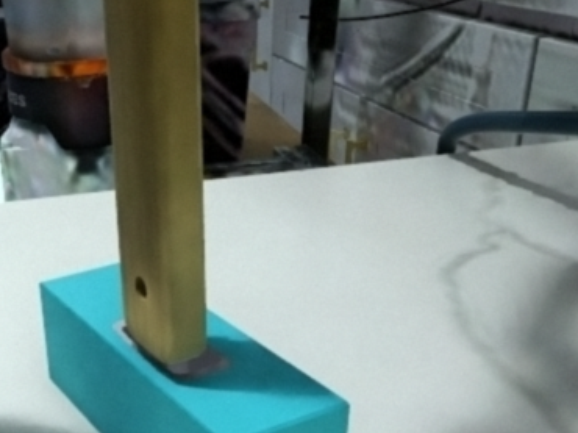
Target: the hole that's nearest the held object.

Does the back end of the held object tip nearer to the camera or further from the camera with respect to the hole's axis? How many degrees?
0°
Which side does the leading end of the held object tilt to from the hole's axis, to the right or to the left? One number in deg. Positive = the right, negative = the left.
1
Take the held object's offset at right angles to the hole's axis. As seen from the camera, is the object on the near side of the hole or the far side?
near
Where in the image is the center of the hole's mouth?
(167, 344)
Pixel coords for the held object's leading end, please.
(162, 346)
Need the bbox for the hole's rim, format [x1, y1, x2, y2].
[122, 317, 221, 373]
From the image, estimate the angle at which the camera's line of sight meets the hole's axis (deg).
62°
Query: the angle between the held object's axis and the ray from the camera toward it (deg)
62°
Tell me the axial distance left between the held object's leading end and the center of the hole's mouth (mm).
2.5 mm
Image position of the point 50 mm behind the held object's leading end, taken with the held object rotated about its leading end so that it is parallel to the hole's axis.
(154, 95)
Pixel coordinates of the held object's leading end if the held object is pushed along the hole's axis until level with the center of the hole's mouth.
(162, 357)
